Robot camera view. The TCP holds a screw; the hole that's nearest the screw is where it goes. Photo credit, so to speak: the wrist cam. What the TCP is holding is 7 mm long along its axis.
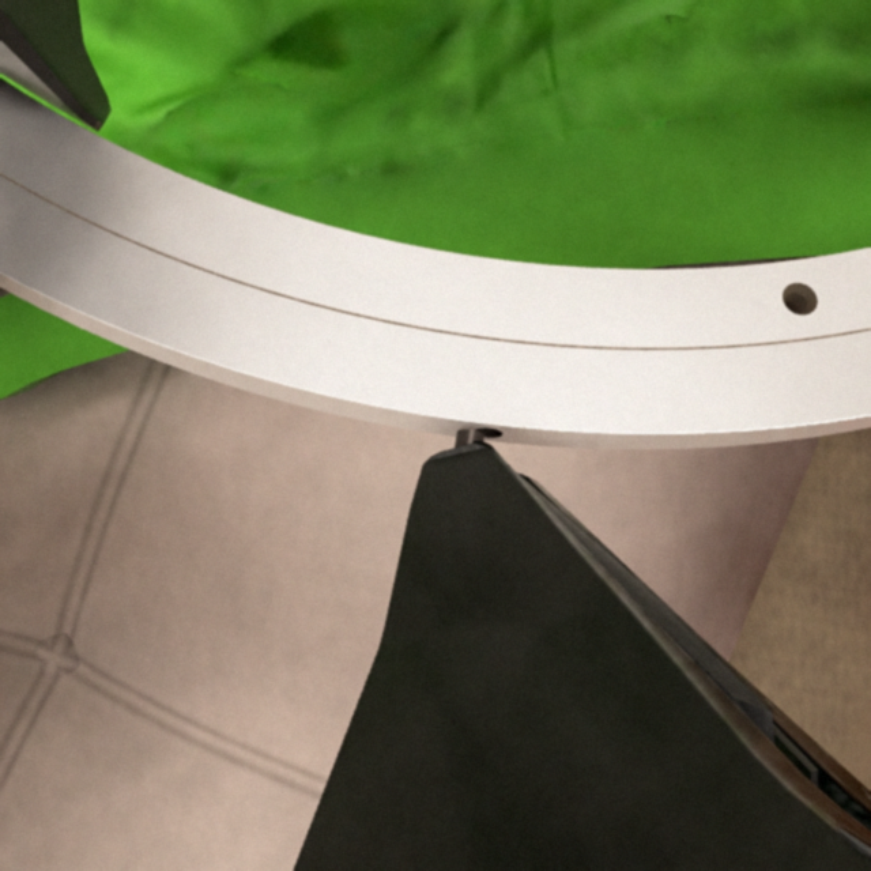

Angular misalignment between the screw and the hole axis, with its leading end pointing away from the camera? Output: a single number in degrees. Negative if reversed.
0
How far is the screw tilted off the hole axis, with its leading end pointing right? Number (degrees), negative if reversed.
2
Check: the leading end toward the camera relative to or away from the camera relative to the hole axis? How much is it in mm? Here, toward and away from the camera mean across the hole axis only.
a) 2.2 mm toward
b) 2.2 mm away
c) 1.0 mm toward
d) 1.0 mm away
a
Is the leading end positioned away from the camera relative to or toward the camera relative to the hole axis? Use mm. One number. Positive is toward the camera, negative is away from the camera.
2.2
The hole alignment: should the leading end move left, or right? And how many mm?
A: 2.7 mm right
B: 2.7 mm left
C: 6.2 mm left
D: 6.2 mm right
A
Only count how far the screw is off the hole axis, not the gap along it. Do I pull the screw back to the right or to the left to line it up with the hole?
right
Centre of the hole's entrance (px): (488, 432)
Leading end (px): (470, 434)
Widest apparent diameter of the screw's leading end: 28 px
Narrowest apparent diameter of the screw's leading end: 9 px
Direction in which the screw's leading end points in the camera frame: [0.13, -0.94, 0.32]
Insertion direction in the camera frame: [0.10, -0.94, 0.33]
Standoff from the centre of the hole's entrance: 1.2 mm
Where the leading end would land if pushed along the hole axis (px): (471, 426)
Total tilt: 2°
